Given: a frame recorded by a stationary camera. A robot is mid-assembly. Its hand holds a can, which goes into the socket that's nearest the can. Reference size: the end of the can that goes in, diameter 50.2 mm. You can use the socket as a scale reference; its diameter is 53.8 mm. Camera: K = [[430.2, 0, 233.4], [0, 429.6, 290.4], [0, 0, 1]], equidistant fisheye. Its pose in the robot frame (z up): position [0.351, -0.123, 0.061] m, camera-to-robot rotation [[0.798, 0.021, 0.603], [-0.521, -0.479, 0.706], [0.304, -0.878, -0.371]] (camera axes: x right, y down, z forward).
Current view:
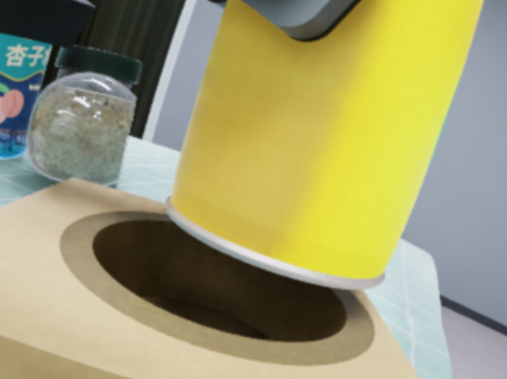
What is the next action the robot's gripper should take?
Move the can 8.3 mm left and 9.2 mm toward the camera. Then push it straight in.

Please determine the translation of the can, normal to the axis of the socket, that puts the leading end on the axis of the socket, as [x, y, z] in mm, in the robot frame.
[-12.2, -1.5, 0.0]

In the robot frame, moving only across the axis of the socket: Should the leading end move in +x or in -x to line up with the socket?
-x

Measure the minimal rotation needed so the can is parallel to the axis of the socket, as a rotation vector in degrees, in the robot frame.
[0, 1, 0]
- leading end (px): (276, 236)
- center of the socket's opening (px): (223, 268)
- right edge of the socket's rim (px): (345, 311)
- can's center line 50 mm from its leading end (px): (350, 20)
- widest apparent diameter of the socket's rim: 266 px
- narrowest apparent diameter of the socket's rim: 94 px
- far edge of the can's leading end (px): (279, 214)
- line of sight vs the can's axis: 76°
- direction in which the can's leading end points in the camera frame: [-0.29, 0.88, 0.38]
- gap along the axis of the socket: 7.8 mm
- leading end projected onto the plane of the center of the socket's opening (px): (264, 268)
